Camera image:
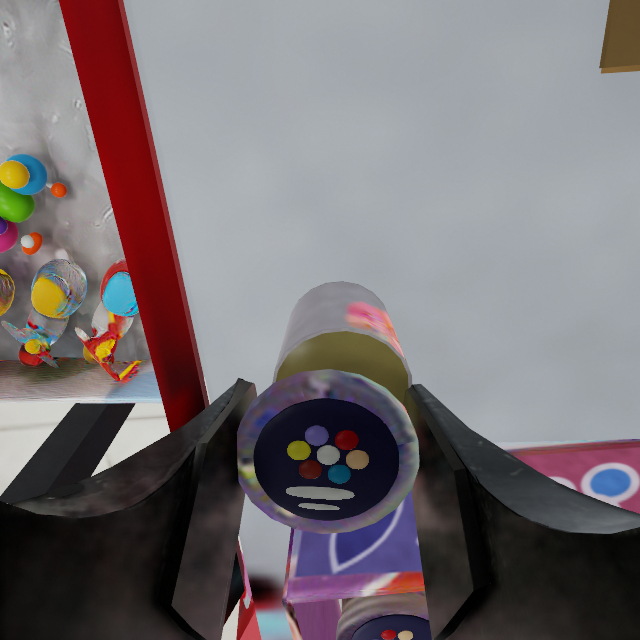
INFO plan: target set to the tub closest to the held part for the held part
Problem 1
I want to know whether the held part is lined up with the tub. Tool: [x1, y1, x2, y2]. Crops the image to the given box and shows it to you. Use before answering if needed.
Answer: [210, 250, 460, 500]
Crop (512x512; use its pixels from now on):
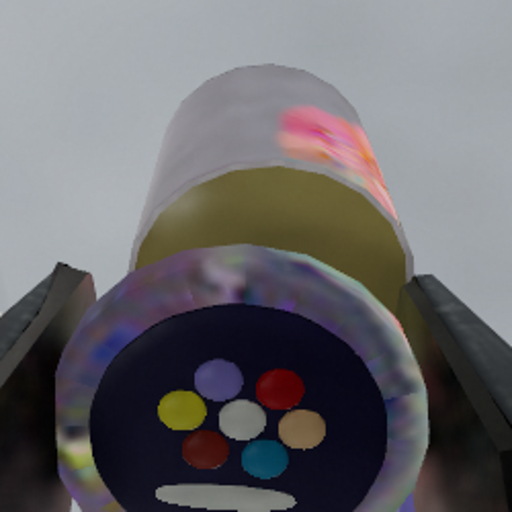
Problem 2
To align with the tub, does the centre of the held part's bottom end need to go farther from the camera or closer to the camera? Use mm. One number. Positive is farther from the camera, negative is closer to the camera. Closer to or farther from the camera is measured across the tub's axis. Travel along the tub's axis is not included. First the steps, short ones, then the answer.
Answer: Leading end at (238, 409), tub at (270, 290)
Gap along the axis ≈ 25.0 mm
Pushed straight on, it lands at (239, 300)
Its miss has a component of 9.9 px farther from the camera
Scale that way ≈ 5.53 px/mm
Offset = 9.9 / 5.53 = 1.8 mm
Answer: -1.8
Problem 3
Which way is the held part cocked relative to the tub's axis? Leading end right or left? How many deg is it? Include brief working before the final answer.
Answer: Leading end at (238, 409)
10 mm back along its center line: (237, 459)
If it were straight, that would be at (237, 464)
The difference has a component of 0.0 px left
At about 8.28 px/mm, that's 0.0 / 8.28 = 0.0 mm
Its tail end leans asin(0.0 / 10) = 0° that way
Answer: 0°
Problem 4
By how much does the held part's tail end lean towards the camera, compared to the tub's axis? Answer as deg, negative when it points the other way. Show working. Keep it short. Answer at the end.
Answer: Leading end at (238, 409)
10 mm back along its center line: (237, 459)
If it were straight, that would be at (237, 464)
The difference has a component of 4.7 px closer to the camera
At about 6.38 px/mm, that's 4.7 / 6.38 = 0.7 mm
Its tail end leans asin(0.7 / 10) = 4° that way, so its leading end points farther from the camera
Answer: +4
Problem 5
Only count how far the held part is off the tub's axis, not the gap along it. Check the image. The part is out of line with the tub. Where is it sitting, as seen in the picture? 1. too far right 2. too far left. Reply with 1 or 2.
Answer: 2
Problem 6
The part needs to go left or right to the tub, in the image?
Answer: Right
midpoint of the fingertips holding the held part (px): (240, 265)
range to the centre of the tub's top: 15.3 cm
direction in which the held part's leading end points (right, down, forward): [0.02, -0.36, 0.93]
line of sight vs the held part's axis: 36°
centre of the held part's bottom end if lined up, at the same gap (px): (275, 398)
